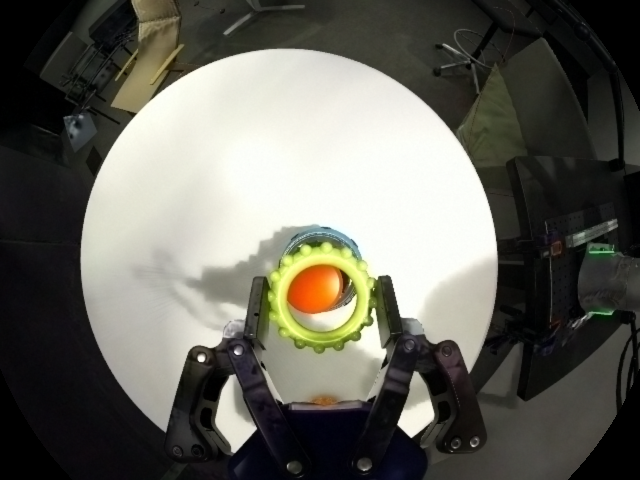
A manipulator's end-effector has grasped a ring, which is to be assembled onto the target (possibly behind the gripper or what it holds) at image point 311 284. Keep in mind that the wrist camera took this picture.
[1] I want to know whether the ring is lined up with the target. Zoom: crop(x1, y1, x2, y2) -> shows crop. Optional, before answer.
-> crop(200, 250, 370, 420)
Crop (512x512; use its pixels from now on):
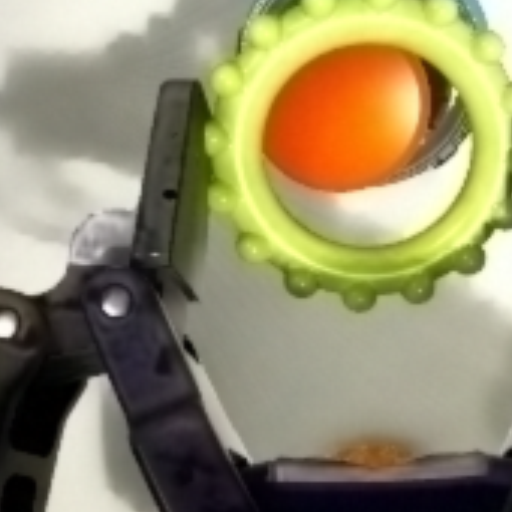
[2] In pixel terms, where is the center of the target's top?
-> (335, 104)
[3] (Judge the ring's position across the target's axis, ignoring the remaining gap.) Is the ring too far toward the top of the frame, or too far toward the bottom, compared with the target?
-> Too far toward the bottom
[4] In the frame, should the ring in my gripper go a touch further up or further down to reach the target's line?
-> up
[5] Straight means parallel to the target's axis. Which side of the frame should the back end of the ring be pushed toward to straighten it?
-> Left
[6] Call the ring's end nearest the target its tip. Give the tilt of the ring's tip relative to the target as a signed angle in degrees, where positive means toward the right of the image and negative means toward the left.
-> -5°
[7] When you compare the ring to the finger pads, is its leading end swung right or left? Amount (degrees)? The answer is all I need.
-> 0°
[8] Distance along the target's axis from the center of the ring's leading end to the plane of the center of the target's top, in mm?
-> Unclear when looking along the axis: roughly 0 to 12 mm. A look from the side would help.
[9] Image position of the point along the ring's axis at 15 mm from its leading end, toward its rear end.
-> (369, 155)
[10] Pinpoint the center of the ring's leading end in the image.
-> (366, 141)
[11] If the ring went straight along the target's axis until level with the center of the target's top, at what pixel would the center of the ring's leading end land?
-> (367, 138)
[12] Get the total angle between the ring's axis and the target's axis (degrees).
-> 5°
